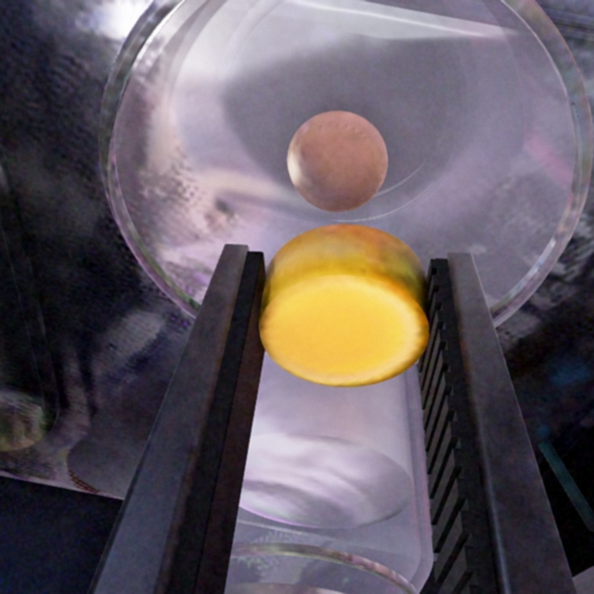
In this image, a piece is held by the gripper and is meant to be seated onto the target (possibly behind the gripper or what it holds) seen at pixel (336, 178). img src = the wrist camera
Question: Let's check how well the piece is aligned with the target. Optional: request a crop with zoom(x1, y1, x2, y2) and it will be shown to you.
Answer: zoom(170, 100, 510, 440)
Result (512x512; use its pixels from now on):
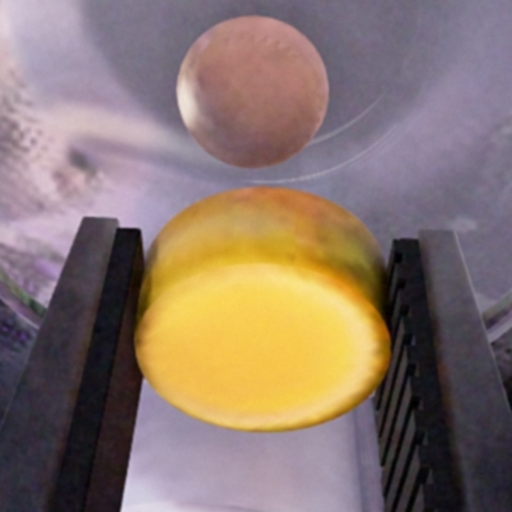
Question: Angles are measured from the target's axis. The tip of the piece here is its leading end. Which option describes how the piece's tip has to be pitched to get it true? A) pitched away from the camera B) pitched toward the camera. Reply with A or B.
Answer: A
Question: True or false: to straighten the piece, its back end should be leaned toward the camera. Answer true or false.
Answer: true
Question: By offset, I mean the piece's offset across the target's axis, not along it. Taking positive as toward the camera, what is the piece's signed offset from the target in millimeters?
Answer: -7.3 mm
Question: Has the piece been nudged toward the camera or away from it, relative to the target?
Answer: Away from it
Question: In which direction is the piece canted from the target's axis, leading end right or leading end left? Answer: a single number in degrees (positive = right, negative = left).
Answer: 0
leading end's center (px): (263, 278)
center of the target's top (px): (250, 117)
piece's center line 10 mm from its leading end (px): (259, 332)
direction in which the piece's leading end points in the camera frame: [0.11, -0.69, 0.72]
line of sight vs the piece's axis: 42°
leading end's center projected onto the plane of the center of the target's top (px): (272, 160)
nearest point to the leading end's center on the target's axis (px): (237, 232)
